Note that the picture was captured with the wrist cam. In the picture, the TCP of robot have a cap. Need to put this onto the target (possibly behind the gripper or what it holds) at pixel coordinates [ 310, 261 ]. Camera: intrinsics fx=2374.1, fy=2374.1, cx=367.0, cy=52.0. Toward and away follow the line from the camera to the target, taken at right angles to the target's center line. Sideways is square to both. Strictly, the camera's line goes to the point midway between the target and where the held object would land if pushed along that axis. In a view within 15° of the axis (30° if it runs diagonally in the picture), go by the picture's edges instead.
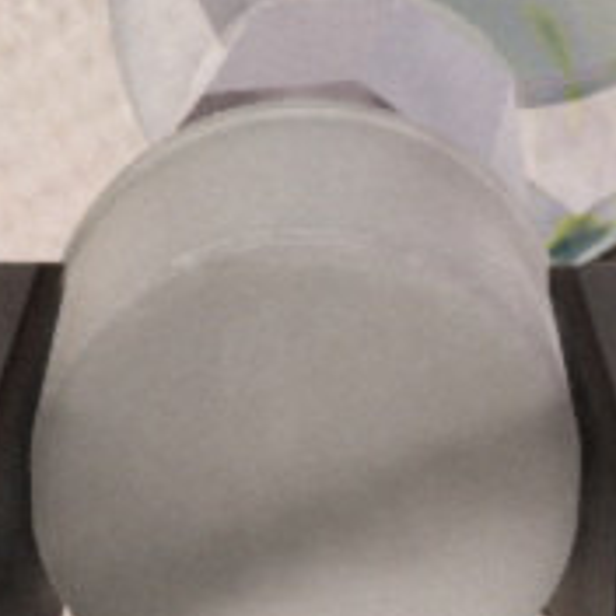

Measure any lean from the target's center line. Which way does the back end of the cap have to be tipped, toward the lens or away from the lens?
Away from the lens
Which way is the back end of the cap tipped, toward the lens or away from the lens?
Toward the lens
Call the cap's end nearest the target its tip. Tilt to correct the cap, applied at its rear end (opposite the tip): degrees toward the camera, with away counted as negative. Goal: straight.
-7°
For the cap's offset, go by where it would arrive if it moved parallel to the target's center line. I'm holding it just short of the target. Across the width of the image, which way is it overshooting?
To the right.
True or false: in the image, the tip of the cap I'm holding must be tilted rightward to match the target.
True
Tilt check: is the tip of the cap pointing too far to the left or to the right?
left
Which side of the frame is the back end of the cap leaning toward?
Right
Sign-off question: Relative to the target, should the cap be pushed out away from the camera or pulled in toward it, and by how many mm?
In toward the camera, 3.1 mm
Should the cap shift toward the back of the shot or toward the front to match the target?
Toward the front
